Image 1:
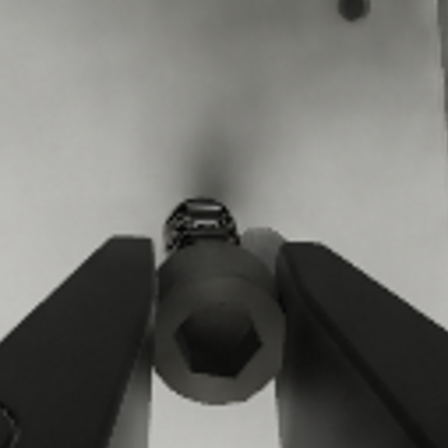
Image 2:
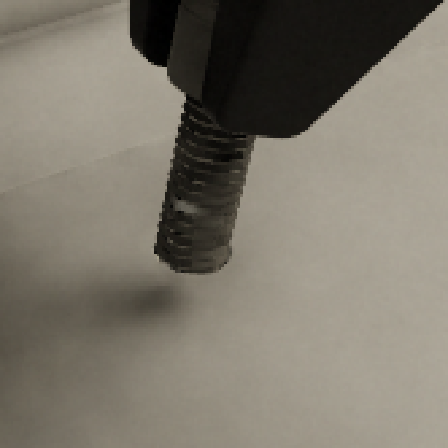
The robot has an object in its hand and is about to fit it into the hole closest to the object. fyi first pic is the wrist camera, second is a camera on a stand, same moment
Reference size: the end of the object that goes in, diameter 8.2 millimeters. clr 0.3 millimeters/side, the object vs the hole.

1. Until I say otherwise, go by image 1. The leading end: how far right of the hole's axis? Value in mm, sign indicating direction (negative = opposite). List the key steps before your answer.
Leading end at (199, 231), hole at (261, 267)
Gap along the axis ≈ 5.5 mm
Pushed straight in, it lands at (198, 225)
Its miss has a component of 63.1 px left
Scale that way ≈ 8.61 px/mm
Offset = 63.1 / 8.61 = 7.3 mm
Final answer: -7.3
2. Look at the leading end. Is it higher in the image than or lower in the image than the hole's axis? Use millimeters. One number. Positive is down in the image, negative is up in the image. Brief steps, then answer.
Leading end at (199, 231), hole at (261, 267)
Gap along the axis ≈ 5.5 mm
Pushed straight in, it lands at (198, 225)
Its miss has a component of 42.4 px up in the image
Scale that way ≈ 8.65 px/mm
Offset = 42.4 / 8.65 = 4.9 mm
Final answer: -4.9
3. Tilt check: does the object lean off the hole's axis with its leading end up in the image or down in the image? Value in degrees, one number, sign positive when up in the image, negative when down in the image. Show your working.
Leading end at (199, 231)
20 mm back along its center line: (211, 302)
If it were straight, that would be at (204, 259)
The difference has a component of 43.4 px down in the image
At about 10.63 px/mm, that's 43.4 / 10.63 = 4.1 mm
Its rear end leans asin(4.1 / 20) = 12° that way, so its leading end points up in the image
Final answer: 12
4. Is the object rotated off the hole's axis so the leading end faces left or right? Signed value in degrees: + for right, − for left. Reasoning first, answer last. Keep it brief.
Leading end at (199, 231)
20 mm back along its center line: (211, 302)
If it were straight, that would be at (204, 259)
The difference has a component of 7.5 px right
At about 10.57 px/mm, that's 7.5 / 10.57 = 0.7 mm
Its rear end leans asin(0.7 / 20) = 2° that way, so its leading end points left
Final answer: -2
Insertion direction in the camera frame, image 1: [0.01, -0.01, 1.00]
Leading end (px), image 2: (189, 256)
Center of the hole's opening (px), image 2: (192, 249)
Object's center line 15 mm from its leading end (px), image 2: (216, 133)
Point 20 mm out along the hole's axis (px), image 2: (199, 100)
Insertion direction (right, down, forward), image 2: [-0.03, 0.76, 0.65]
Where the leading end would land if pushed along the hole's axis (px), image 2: (187, 295)
